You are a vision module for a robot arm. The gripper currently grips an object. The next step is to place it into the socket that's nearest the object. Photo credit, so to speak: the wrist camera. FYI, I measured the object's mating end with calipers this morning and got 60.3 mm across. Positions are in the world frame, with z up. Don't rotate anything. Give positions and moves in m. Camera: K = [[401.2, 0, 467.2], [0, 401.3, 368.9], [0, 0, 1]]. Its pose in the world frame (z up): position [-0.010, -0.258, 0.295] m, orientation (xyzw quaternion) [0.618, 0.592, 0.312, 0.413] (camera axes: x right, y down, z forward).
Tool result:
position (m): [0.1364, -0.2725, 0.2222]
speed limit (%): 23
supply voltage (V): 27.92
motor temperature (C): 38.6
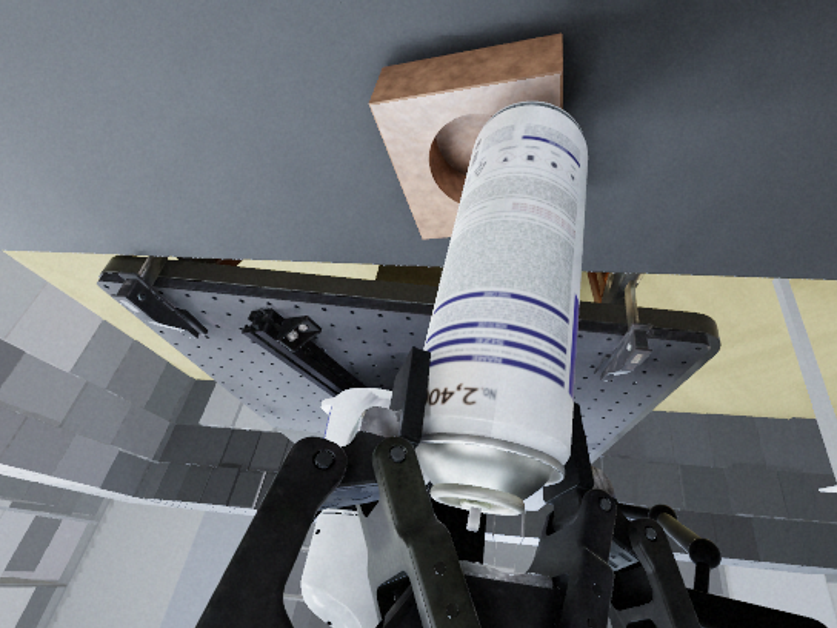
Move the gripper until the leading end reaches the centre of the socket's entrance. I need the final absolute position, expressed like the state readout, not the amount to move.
[0.1523, -0.3024, 0.2060]
